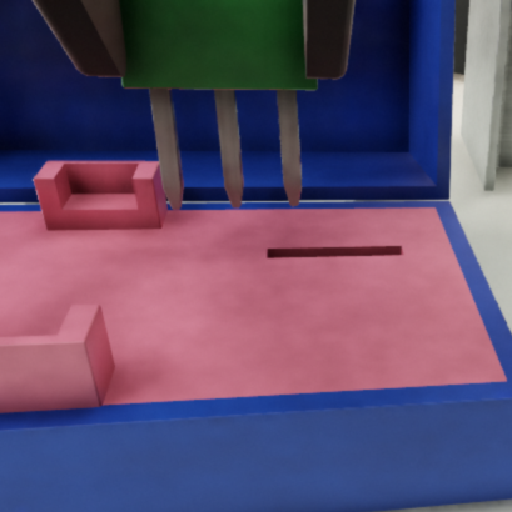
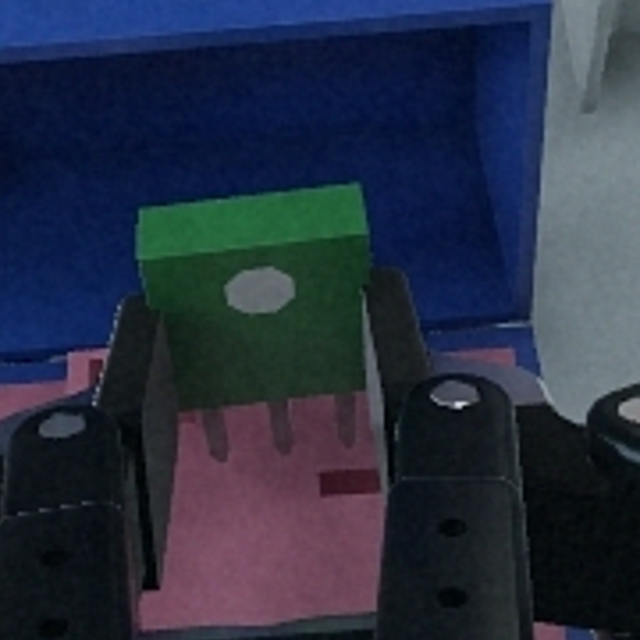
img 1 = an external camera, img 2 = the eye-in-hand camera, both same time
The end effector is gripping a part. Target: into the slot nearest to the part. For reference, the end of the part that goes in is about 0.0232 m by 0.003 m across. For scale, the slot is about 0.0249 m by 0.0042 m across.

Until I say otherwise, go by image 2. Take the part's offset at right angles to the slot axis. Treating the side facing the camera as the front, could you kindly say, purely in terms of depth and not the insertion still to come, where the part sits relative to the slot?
Behind it
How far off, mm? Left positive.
17 mm
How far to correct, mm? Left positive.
-17 mm
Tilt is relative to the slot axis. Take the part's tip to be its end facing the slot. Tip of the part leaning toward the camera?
Yes
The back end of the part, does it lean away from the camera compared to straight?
Yes
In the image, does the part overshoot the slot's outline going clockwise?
No.
